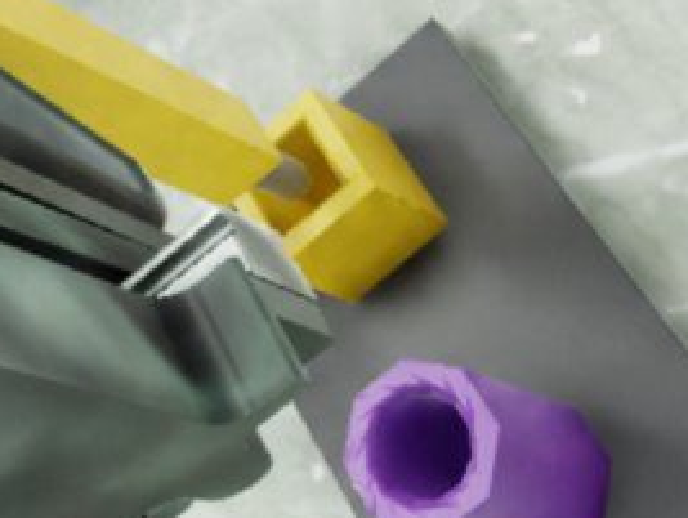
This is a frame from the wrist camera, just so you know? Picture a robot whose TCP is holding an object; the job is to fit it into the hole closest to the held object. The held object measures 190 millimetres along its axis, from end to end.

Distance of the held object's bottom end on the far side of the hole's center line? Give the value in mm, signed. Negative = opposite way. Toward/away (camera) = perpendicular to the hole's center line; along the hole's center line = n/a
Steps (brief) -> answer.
Leading end at (297, 183), hole at (291, 178)
Gap along the axis ≈ 1.2 mm
Pushed straight in, it lands at (301, 185)
Its miss has a component of 11.3 px toward the camera
Scale that way ≈ 4.36 px/mm
Offset = 11.3 / 4.36 = 2.6 mm
Answer: -2.6
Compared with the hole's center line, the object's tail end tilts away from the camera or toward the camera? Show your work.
If it were straight, the object would be seen about 35° from end-on
It's seen about 32° from end-on
Its tail end leans 35 - 32 = 3° toward the camera, so its leading end points away from the camera
Answer: toward
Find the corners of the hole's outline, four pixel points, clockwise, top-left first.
(240, 174), (303, 118), (345, 183), (279, 240)
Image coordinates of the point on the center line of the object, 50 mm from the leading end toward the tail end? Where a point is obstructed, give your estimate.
(147, 114)
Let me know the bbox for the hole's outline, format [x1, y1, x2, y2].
[240, 118, 345, 240]
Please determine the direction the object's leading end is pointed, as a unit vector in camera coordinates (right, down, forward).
[0.58, 0.31, 0.75]
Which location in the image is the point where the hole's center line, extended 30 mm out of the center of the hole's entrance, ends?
(202, 136)
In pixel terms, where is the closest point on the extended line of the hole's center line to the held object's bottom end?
(288, 177)
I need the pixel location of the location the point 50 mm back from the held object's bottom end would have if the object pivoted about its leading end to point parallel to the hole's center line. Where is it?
(139, 109)
